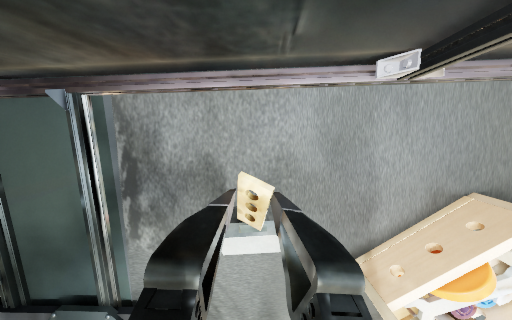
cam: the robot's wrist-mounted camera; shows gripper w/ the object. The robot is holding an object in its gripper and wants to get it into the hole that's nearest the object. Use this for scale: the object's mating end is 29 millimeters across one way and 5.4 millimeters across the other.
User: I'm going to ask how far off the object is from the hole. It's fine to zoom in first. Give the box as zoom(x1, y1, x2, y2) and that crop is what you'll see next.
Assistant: zoom(200, 160, 310, 270)
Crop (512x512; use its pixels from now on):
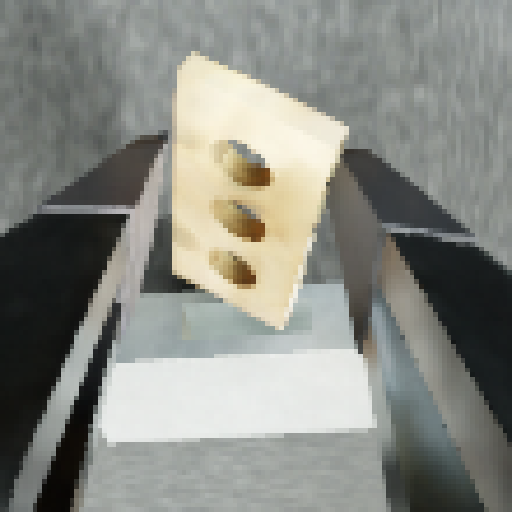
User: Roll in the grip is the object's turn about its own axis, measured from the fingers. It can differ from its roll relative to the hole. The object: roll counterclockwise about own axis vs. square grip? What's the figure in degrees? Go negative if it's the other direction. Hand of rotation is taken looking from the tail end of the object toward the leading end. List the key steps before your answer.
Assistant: Across its leading end, its midline runs from [177, 261] to [285, 321]
Square in the fingers, that would run from [169, 285] to [292, 295]
So it's rolled about 25° clockwise
So: -25
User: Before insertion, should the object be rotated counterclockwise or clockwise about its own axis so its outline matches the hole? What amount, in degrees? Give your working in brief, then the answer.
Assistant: Across its leading end, its midline runs from [177, 261] to [285, 321]
Matched to the hole, that would run from [168, 289] to [292, 292]
So it's rolled about 28° clockwise
So: counterclockwise, 28 degrees
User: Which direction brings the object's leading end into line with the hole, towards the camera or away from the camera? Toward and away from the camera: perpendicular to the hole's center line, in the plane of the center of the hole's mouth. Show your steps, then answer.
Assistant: Leading end at [230, 290], hole at [245, 318]
Gap along the axis ≈ 23.6 mm
Pushed straight in, it lands at [241, 338]
Its miss has a component of 19.1 px towards the camera
Scale that way ≈ 3.81 px/mm
Offset = 19.1 / 3.81 = 5.0 mm
So: away
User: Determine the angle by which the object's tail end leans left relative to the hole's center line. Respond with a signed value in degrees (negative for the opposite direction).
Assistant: -10
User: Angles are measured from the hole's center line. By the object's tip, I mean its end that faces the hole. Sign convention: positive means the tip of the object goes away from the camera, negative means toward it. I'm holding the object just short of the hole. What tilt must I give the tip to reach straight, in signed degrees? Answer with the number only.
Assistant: -6
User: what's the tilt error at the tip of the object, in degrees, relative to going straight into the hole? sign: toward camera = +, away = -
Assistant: -6°
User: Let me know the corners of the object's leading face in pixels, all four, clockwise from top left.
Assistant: [183, 252], [291, 310], [280, 331], [171, 271]
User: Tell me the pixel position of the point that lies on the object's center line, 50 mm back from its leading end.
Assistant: [251, 168]
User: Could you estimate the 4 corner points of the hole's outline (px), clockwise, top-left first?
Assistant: [182, 304], [309, 296], [311, 332], [179, 340]
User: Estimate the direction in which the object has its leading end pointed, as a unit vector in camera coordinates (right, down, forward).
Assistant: [-0.10, 0.71, 0.70]
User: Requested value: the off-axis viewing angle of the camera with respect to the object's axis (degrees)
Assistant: 26 degrees
